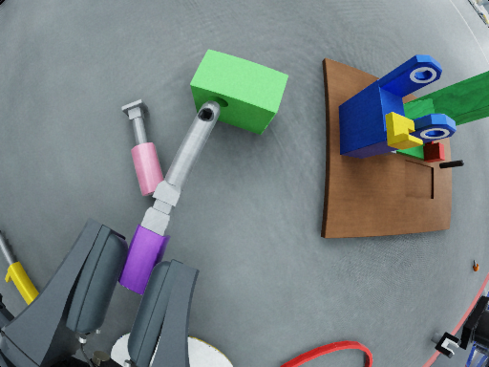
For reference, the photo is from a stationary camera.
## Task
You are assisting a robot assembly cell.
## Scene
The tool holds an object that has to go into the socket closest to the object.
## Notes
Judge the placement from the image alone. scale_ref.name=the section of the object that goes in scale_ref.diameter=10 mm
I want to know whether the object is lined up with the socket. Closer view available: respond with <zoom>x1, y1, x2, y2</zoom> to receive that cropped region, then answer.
<zoom>140, 70, 250, 180</zoom>
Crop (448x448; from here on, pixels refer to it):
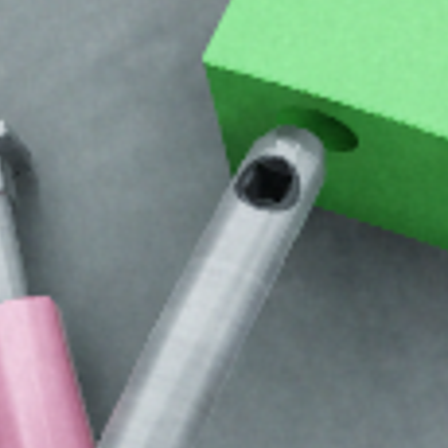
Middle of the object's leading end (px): (300, 141)
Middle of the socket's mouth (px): (316, 129)
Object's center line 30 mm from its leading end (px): (193, 348)
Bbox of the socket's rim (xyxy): [275, 106, 358, 152]
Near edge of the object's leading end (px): (306, 126)
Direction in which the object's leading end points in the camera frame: [0.35, -0.90, 0.24]
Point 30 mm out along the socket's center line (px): (229, 352)
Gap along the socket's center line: 0.18 cm
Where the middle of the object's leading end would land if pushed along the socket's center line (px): (305, 129)
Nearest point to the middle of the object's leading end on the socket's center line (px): (311, 142)
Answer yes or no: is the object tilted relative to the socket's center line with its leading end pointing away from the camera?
Yes
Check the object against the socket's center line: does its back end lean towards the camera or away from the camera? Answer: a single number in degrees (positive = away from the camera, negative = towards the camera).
-8
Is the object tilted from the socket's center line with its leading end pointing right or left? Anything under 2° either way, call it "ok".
Right
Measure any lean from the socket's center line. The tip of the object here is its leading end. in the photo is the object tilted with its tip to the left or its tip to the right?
right
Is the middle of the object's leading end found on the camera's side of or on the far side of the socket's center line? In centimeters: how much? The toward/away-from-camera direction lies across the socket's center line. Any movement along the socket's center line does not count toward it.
Far side, 0.12 cm
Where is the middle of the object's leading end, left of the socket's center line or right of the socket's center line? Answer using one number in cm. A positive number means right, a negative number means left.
-0.13
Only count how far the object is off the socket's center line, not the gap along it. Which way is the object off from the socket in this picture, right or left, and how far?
Left, 1.3 mm
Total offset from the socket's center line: 0.18 cm
